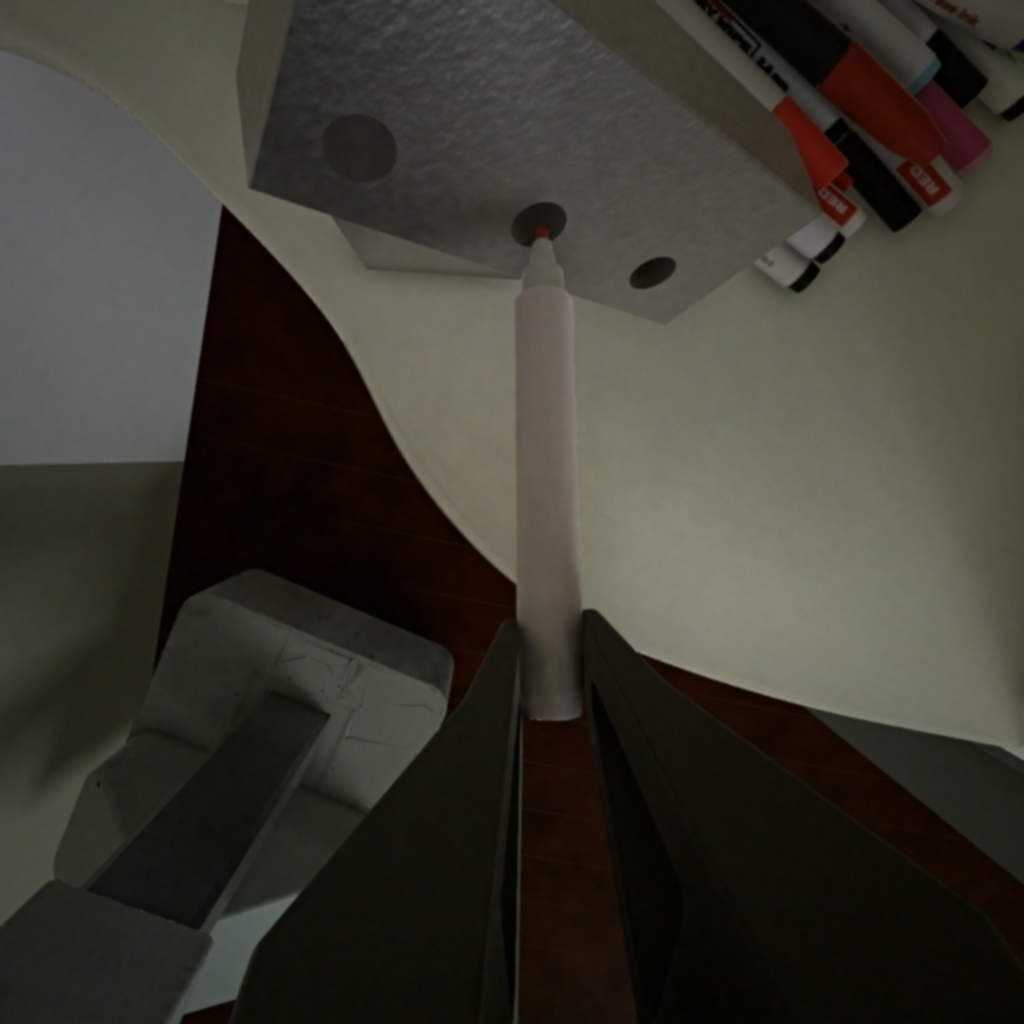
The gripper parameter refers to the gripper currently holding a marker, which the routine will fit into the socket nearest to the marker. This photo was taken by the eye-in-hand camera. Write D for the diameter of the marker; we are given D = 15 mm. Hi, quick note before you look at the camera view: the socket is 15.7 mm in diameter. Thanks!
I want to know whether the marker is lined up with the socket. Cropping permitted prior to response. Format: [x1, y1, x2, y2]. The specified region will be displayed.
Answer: [410, 110, 730, 430]
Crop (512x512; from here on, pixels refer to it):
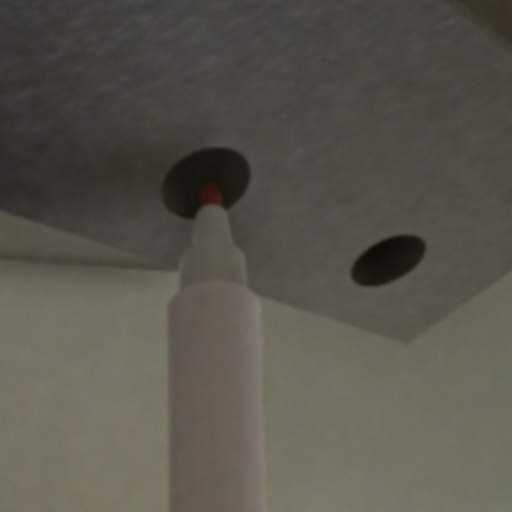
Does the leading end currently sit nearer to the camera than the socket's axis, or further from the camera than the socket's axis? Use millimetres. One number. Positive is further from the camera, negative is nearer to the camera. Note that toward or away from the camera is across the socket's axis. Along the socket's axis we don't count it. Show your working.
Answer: Leading end at (210, 184), socket at (206, 185)
Gap along the axis ≈ 3.1 mm
Pushed straight in, it lands at (206, 169)
Its miss has a component of 14.4 px nearer to the camera
Scale that way ≈ 4.36 px/mm
Offset = 14.4 / 4.36 = 3.3 mm
=> -3.3
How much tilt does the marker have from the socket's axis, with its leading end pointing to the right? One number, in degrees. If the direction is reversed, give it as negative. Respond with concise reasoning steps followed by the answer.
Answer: Leading end at (210, 184)
50 mm back along its center line: (216, 463)
If it were straight, that would be at (279, 457)
The difference has a component of 62.2 px to the left
At about 6.6 px/mm, that's 62.2 / 6.6 = 9.4 mm
Its rear end leans asin(9.4 / 50) = 11° that way, so its leading end points to the right
=> 11
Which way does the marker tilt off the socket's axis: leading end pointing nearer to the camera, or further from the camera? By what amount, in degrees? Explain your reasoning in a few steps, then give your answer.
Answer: If it were straight, the marker would be seen about 50° from end-on
It's seen about 48° from end-on
Its rear end leans 50 - 48 = 2° nearer to the camera, so its leading end points further from the camera
=> 2° further
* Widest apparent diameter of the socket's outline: 94 px
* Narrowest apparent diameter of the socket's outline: 66 px
